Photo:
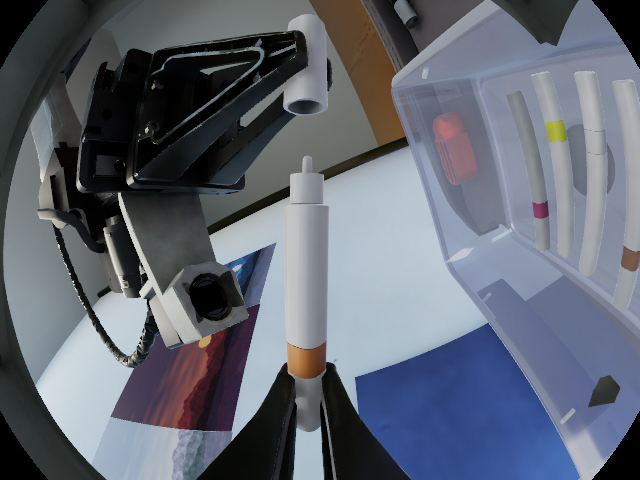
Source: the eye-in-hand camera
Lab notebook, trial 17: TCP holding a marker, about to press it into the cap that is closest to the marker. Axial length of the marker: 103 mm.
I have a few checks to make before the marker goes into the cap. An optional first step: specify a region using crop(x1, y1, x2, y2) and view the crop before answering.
crop(160, 50, 400, 290)
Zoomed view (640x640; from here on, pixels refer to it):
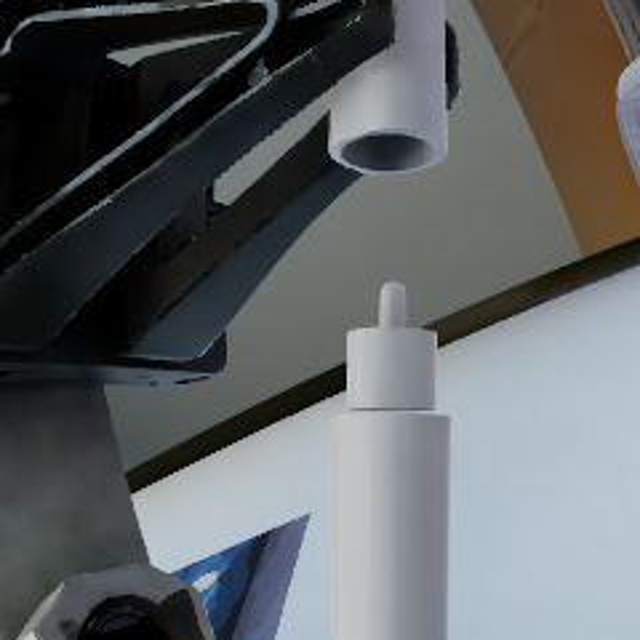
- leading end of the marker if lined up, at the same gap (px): (388, 276)
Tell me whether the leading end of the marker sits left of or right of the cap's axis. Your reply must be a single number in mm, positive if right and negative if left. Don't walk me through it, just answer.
1
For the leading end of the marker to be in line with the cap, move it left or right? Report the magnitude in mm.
left, 1 mm
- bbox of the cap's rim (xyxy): [341, 133, 436, 171]
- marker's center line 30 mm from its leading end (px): (390, 538)
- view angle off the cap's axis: 65°
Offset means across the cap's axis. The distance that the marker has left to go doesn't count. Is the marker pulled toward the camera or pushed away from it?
pushed
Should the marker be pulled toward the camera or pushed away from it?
pulled
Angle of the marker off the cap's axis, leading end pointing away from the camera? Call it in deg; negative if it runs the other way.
0
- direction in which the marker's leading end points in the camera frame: [0.01, -0.99, -0.10]
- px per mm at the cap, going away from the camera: 3.4
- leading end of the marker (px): (393, 281)
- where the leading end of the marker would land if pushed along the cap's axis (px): (393, 161)
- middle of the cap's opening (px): (388, 153)
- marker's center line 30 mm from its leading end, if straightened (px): (395, 538)
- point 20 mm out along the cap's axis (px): (388, 315)
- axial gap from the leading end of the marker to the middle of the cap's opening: 15 mm
